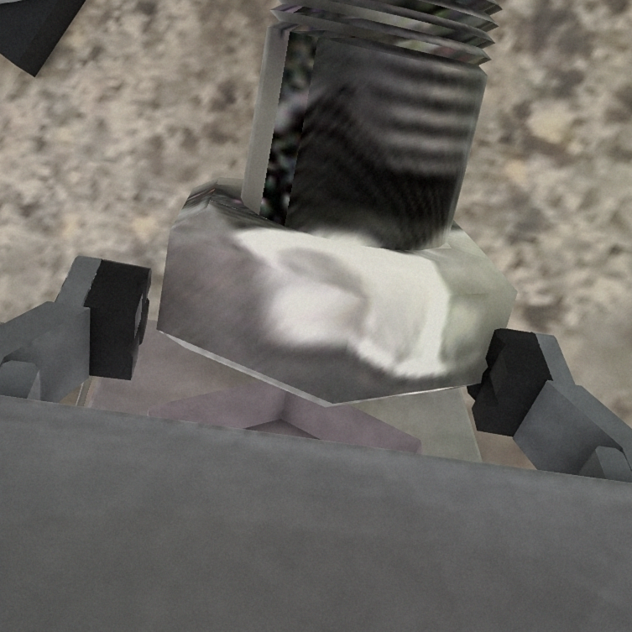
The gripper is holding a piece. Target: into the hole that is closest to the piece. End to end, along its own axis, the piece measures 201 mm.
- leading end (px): x=317, y=338
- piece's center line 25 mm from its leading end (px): x=338, y=241
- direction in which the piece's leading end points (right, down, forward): [-0.19, 0.91, 0.36]
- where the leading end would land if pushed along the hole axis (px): x=298, y=430
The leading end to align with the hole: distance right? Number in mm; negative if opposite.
-0.5
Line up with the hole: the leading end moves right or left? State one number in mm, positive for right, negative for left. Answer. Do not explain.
-0.5
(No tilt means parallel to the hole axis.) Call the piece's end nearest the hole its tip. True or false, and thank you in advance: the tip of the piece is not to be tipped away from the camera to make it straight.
False
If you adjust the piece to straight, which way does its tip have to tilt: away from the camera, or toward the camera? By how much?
Away from the camera, 11 degrees
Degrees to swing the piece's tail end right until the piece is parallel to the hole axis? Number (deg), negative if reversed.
0
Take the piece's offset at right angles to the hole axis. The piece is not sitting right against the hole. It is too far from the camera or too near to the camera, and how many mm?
Too far from the camera, by 18.8 mm.
